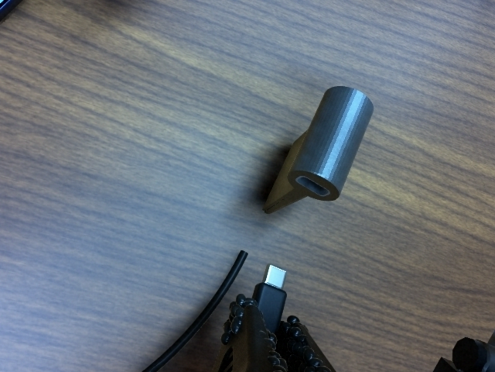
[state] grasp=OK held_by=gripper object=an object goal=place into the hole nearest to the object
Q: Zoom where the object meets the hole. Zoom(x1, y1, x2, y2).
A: zoom(150, 120, 370, 340)
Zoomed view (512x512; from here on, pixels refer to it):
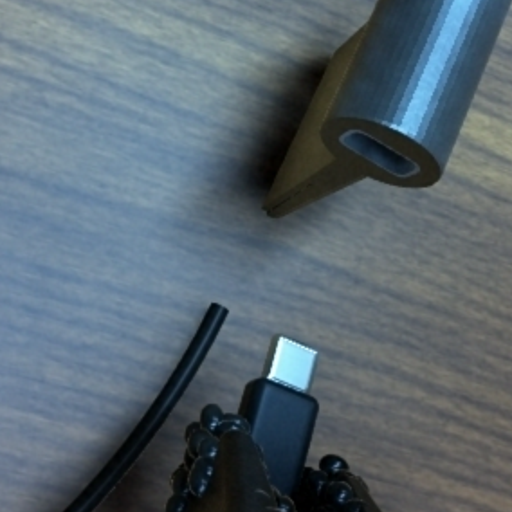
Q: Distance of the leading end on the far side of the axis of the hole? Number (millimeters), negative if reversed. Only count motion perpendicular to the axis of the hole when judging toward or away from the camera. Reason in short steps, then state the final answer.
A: Leading end at (297, 341), hole at (379, 153)
Gap along the axis ≈ 33.7 mm
Pushed straight in, it lands at (376, 157)
Its miss has a component of 4.7 px away from the camera
Scale that way ≈ 2.59 px/mm
Offset = 4.7 / 2.59 = 1.8 mm
=> 1.8
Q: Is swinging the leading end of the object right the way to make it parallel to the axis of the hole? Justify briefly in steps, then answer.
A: Leading end at (297, 341)
10 mm back along its center line: (280, 403)
If it were straight, that would be at (271, 400)
The difference has a component of 9.1 px right
At about 6.74 px/mm, that's 9.1 / 6.74 = 1.4 mm
Its rear end leans asin(1.4 / 10) = 8° that way, so its leading end points left
=> yes
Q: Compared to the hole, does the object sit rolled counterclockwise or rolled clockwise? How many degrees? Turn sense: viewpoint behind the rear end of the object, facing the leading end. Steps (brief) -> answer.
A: Across its leading end, its midline runs from (274, 331) to (320, 350)
Matched to the hole, that would run from (273, 331) to (320, 350)
So it's rolled about 2° clockwise
=> clockwise, 2°
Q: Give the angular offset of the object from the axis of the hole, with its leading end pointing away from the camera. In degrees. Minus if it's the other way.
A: 2
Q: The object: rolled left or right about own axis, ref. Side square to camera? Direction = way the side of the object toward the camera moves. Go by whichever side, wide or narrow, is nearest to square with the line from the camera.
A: right
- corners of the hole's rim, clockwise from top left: (339, 141), (357, 129), (420, 166), (400, 176)
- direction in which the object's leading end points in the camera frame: [0.28, -0.86, 0.42]
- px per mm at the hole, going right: 6.2
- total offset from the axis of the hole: 1.8 mm
